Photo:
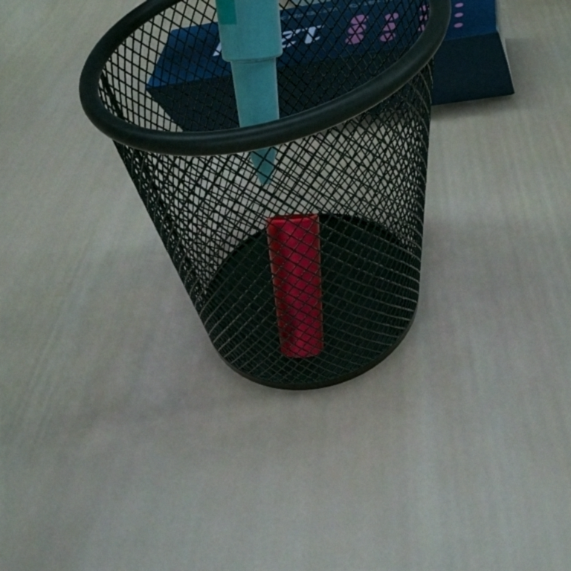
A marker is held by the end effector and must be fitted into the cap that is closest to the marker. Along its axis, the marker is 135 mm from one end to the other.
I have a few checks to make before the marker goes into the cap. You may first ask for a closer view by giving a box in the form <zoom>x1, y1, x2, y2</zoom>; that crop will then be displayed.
<zoom>180, 80, 380, 280</zoom>
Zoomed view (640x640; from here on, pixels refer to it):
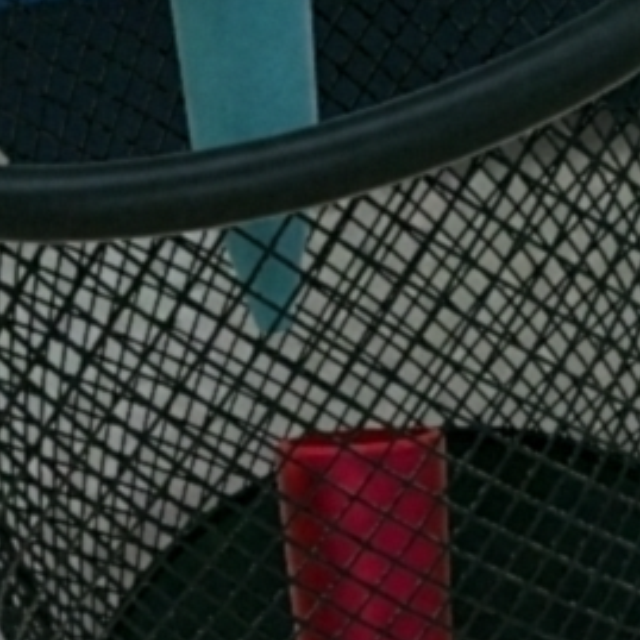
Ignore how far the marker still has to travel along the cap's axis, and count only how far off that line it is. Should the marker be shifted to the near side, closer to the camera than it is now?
No
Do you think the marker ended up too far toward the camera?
Yes
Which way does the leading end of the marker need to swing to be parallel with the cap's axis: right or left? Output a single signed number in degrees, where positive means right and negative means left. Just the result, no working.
-1
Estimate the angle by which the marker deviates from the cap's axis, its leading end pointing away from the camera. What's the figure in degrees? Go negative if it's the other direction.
15
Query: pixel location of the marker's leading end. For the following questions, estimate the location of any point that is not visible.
(274, 329)
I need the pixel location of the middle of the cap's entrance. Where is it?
(358, 436)
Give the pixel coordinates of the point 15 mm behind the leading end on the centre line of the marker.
(257, 167)
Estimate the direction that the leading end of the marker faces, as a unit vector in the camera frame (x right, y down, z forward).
[0.08, 0.87, 0.48]
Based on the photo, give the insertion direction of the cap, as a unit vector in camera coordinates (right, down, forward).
[0.08, 0.97, 0.23]
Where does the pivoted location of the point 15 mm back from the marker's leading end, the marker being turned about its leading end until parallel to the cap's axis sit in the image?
(260, 162)
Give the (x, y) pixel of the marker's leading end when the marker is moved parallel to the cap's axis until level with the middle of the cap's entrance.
(285, 449)
